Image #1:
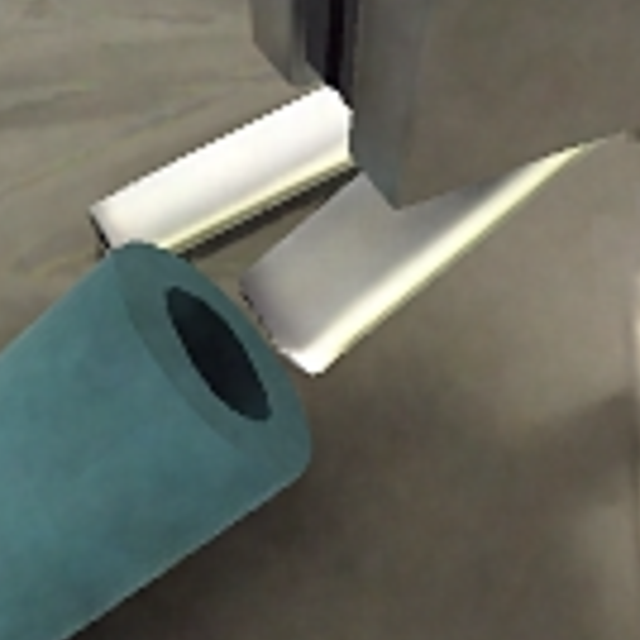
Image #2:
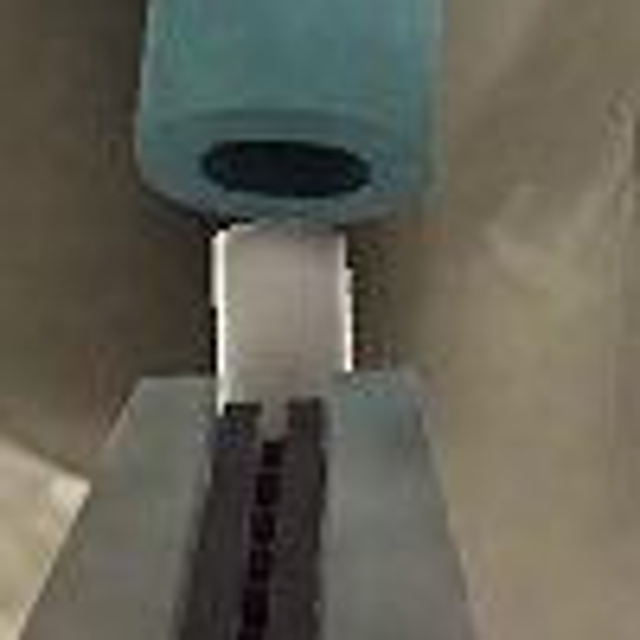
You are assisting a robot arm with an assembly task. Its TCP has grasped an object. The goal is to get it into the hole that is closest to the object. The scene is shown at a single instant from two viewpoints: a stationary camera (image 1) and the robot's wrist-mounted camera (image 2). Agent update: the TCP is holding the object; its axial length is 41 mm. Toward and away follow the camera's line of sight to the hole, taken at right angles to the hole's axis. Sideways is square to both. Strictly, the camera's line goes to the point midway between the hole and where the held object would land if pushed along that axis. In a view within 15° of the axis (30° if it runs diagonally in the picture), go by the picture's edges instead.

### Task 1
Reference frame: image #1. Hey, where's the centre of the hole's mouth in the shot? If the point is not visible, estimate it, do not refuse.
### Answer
(218, 353)
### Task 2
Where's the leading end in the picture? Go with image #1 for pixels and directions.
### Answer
(273, 328)
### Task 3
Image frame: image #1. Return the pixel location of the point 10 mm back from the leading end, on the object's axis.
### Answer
(393, 228)
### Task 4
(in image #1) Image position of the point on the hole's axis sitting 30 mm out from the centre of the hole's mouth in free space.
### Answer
(592, 52)
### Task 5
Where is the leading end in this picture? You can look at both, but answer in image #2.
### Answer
(279, 233)
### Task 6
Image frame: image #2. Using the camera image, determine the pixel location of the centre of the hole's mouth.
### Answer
(284, 170)
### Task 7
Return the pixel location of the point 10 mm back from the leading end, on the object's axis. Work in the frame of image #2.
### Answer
(285, 394)
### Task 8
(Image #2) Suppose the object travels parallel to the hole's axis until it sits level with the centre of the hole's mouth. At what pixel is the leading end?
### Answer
(283, 179)
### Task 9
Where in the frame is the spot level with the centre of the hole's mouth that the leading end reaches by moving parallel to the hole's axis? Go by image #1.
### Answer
(232, 360)
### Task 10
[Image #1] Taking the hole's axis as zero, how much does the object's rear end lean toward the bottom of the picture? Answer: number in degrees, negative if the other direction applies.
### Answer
-1
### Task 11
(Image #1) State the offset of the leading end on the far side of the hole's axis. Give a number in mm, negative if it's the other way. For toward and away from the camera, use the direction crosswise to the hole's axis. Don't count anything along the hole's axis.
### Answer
1.2
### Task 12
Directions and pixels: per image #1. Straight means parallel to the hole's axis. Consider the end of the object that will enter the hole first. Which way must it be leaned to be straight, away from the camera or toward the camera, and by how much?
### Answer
Away from the camera, 8°
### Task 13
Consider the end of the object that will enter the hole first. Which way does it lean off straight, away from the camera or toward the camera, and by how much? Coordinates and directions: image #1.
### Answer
Toward the camera, 8°
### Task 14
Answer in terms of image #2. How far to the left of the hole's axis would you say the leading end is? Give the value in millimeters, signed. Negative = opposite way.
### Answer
0.1
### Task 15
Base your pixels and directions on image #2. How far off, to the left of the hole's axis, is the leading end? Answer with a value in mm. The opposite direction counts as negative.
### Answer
0.1
